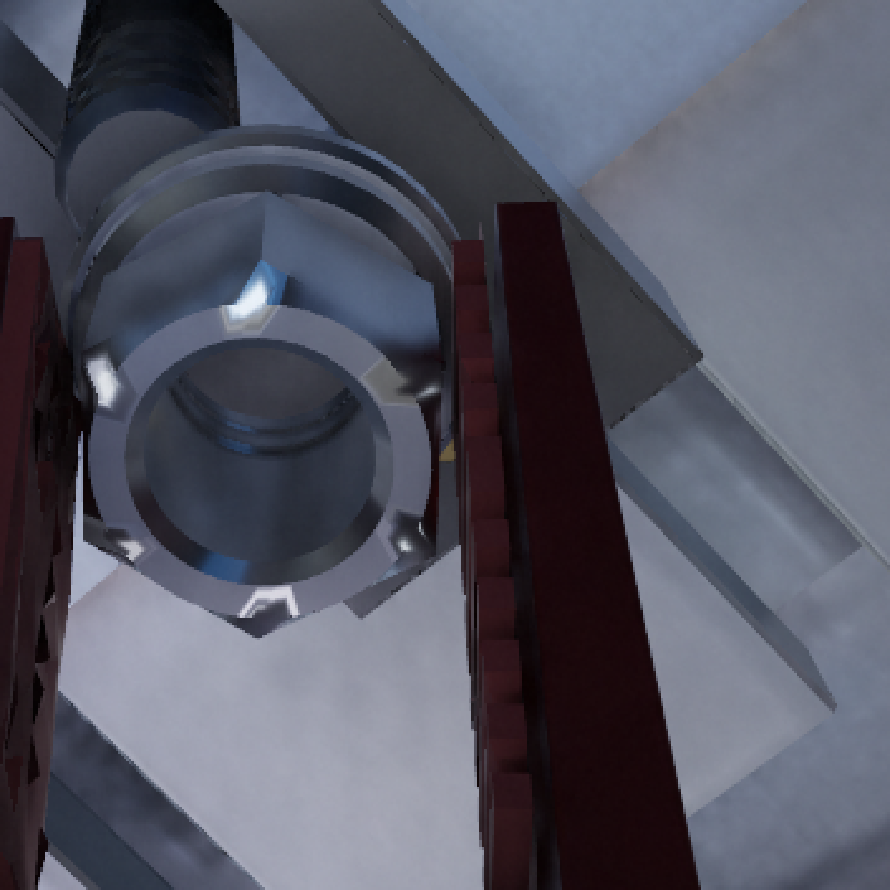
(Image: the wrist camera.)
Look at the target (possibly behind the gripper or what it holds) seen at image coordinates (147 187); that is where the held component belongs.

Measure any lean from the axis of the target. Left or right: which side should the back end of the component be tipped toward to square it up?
Right
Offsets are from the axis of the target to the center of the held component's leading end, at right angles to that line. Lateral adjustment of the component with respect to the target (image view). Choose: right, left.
Left
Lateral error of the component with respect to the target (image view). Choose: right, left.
Right
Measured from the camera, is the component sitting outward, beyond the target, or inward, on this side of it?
Outward
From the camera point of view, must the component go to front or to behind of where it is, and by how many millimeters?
To front, 10 mm
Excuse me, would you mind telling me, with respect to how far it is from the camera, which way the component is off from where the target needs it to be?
Too far from the camera
